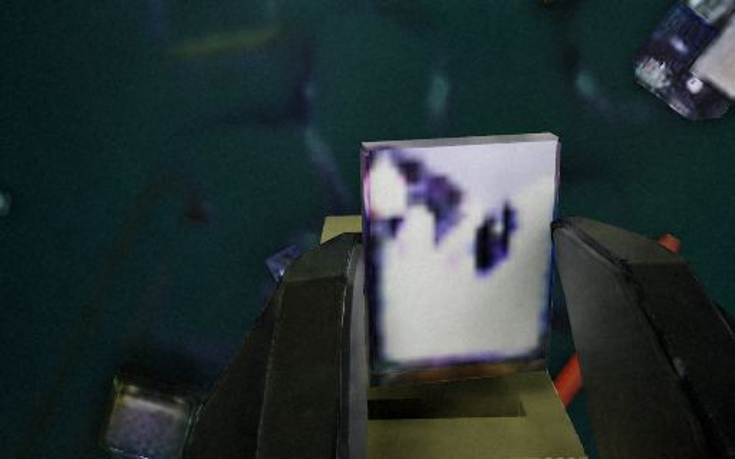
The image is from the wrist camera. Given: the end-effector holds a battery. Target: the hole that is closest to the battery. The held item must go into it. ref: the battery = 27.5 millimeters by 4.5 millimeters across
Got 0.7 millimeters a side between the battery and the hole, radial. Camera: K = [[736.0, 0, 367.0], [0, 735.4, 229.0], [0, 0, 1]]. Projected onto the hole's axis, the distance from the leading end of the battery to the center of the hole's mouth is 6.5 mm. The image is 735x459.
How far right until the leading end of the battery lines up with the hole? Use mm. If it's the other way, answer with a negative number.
-4.0
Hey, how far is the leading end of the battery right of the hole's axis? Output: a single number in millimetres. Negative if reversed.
4.0
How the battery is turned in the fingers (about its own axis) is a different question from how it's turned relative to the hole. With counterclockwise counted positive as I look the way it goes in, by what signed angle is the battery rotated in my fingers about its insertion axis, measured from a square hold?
9°
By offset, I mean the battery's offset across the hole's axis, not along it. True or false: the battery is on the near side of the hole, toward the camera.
True
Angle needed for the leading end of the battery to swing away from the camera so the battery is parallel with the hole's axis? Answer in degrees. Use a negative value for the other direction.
0
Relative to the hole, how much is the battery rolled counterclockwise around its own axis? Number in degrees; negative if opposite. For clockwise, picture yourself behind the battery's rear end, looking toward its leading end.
9
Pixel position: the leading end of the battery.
(457, 373)
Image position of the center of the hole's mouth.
(430, 408)
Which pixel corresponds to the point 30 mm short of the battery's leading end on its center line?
(459, 183)
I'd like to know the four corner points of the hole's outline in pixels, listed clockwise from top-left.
(339, 400), (519, 396), (527, 416), (337, 420)
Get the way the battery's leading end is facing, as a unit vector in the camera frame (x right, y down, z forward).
[0.02, 0.95, 0.30]
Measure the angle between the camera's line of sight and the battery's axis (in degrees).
61°
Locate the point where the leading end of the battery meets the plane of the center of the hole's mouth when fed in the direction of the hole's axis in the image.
(456, 411)
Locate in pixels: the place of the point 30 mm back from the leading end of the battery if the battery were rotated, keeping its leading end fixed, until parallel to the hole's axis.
(459, 183)
